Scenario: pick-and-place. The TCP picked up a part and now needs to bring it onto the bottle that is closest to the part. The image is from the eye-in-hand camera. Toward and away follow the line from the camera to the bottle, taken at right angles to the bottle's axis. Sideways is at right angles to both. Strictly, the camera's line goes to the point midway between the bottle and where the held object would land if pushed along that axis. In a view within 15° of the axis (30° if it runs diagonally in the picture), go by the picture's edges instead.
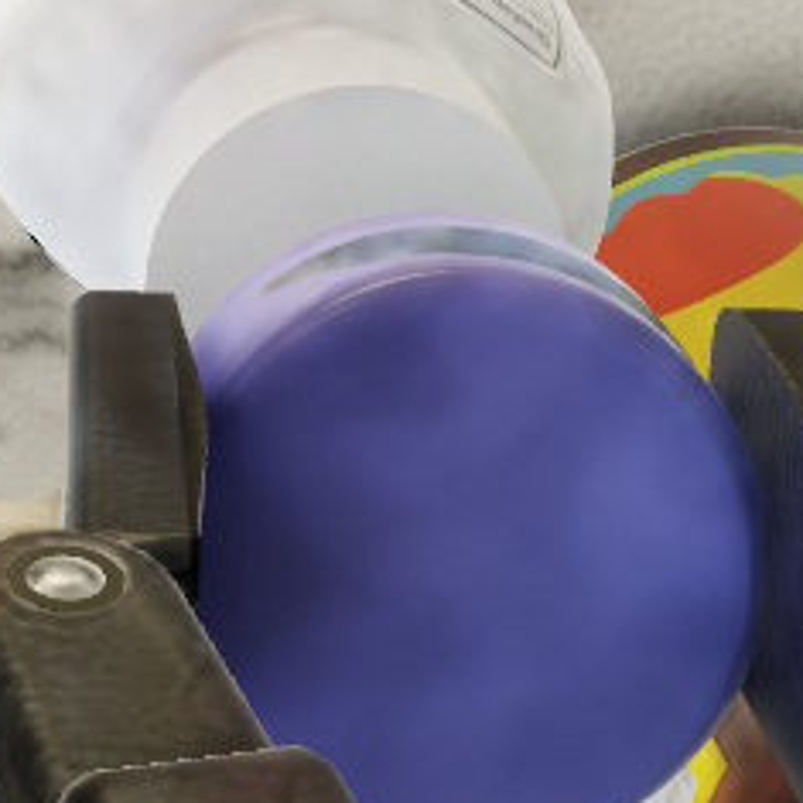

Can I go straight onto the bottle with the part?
No. Tilt the part's rear end 7° away from the camera, pivoting on its leading end. Move the part 1 mm right and 1 mm towards the camera. Then slide it straight on.
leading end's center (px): (430, 488)
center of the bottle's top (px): (358, 290)
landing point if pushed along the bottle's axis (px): (354, 301)
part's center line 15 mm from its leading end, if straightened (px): (478, 605)
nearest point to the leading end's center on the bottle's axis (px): (435, 475)
